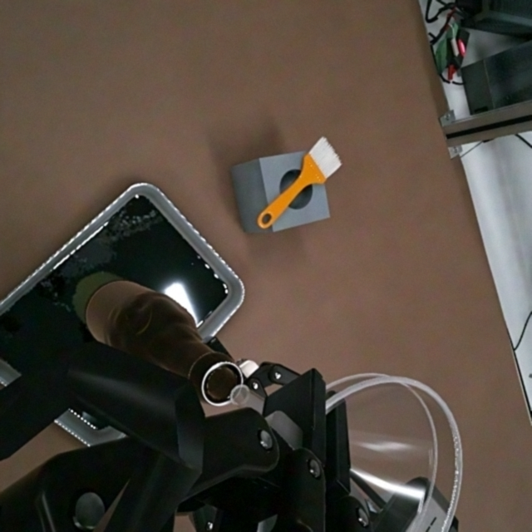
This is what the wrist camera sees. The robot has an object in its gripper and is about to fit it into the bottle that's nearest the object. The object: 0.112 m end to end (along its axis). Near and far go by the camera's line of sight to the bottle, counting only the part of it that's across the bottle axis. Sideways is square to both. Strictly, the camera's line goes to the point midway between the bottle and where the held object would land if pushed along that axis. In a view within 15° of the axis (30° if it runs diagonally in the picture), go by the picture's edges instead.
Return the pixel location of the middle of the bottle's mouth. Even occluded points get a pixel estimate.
x=222, y=383

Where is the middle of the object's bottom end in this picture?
x=239, y=394

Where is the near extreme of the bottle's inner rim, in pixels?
x=211, y=375

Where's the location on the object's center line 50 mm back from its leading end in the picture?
x=283, y=434

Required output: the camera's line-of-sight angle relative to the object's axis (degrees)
34.0°

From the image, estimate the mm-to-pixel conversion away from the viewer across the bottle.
1.4

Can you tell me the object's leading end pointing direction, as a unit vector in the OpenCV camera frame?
[-0.47, -0.12, 0.87]

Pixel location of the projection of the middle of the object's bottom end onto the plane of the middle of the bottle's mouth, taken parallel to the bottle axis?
x=223, y=383

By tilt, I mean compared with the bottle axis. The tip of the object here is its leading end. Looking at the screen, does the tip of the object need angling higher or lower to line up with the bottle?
Lower

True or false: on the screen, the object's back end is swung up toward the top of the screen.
False

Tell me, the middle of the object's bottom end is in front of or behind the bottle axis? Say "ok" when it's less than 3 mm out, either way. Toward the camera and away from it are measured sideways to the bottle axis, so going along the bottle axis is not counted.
ok
